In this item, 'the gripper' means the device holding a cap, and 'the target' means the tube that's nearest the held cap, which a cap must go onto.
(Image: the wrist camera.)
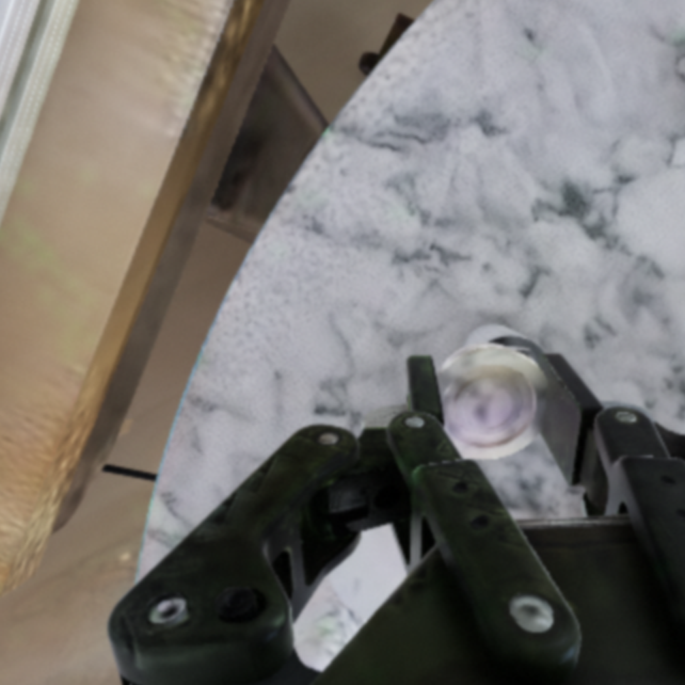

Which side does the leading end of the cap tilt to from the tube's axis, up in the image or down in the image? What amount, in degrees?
19° up

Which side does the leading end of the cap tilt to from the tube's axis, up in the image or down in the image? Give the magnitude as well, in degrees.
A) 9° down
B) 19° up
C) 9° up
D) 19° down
B

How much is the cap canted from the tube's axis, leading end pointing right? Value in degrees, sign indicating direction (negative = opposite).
-5

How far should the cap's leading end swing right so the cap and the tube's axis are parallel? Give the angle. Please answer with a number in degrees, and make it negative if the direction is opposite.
+5
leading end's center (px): [482, 386]
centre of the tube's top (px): [513, 384]
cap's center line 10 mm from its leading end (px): [487, 402]
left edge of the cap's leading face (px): [434, 387]
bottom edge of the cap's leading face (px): [479, 427]
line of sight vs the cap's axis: 29°
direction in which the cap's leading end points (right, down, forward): [-0.02, -0.45, 0.89]

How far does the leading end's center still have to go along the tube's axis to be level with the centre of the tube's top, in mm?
Can't tell exactly from nearly end-on: probably 4 to 24 mm. A look from the side would help.
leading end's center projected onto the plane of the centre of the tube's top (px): [480, 381]
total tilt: 20°
